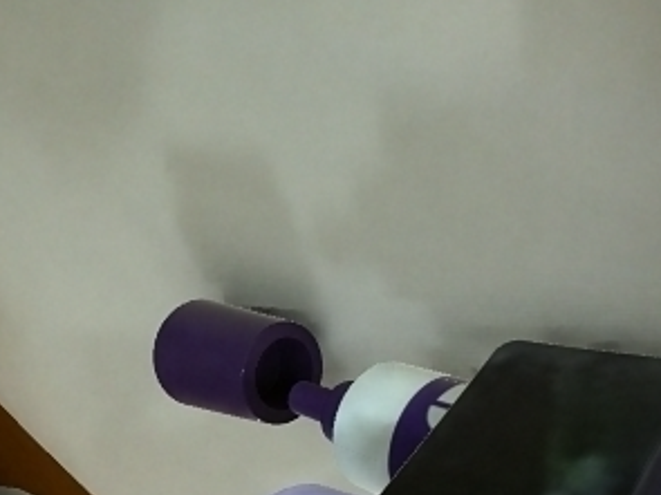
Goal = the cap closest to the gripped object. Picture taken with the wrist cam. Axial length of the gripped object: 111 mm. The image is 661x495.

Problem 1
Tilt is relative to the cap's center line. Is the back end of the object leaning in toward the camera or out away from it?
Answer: toward

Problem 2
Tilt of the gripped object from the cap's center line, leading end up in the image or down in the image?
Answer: Up

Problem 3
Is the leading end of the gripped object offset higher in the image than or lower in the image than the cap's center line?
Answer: Lower

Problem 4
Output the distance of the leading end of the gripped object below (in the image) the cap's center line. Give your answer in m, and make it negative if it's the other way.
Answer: 0.0026
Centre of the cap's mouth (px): [285, 373]
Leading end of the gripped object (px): [293, 394]
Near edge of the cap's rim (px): [256, 366]
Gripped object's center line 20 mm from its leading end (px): [386, 427]
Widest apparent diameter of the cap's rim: 74 px
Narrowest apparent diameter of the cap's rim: 56 px
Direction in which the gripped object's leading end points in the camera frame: [-0.65, -0.13, 0.75]
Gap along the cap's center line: 0.0025 m
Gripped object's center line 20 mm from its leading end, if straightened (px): [394, 421]
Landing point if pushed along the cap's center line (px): [283, 391]
